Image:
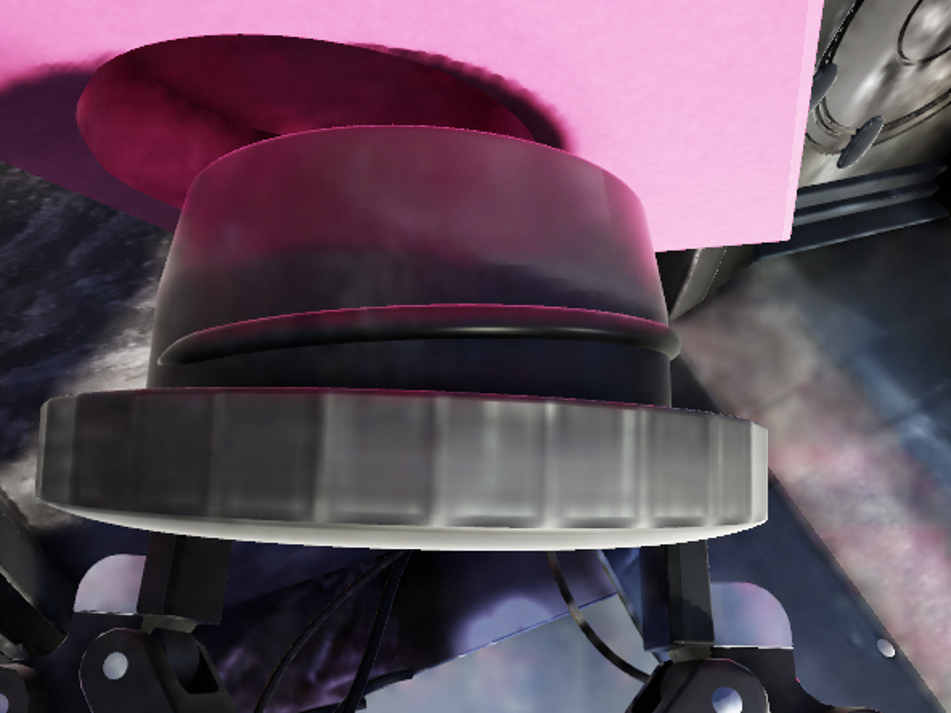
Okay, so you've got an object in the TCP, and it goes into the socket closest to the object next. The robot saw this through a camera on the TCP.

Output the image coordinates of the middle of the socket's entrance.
[316, 169]
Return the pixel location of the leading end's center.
[418, 228]
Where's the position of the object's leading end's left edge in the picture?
[191, 212]
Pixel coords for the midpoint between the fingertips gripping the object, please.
[435, 375]
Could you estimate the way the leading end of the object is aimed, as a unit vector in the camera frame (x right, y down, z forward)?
[0.03, -0.99, 0.12]
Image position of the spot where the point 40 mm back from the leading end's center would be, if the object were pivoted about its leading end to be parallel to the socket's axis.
[406, 504]
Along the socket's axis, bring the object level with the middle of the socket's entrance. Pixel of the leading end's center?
[422, 140]
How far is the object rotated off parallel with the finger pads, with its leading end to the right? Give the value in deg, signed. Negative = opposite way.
0
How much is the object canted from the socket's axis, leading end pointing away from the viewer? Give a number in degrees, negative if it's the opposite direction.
1
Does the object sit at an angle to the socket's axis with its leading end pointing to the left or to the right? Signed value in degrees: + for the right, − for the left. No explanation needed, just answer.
0
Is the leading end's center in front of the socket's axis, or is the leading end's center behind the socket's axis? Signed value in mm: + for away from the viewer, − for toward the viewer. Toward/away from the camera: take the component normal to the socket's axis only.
-14.3
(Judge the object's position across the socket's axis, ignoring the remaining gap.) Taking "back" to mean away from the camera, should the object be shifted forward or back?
back
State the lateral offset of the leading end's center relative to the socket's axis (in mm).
21.7 mm
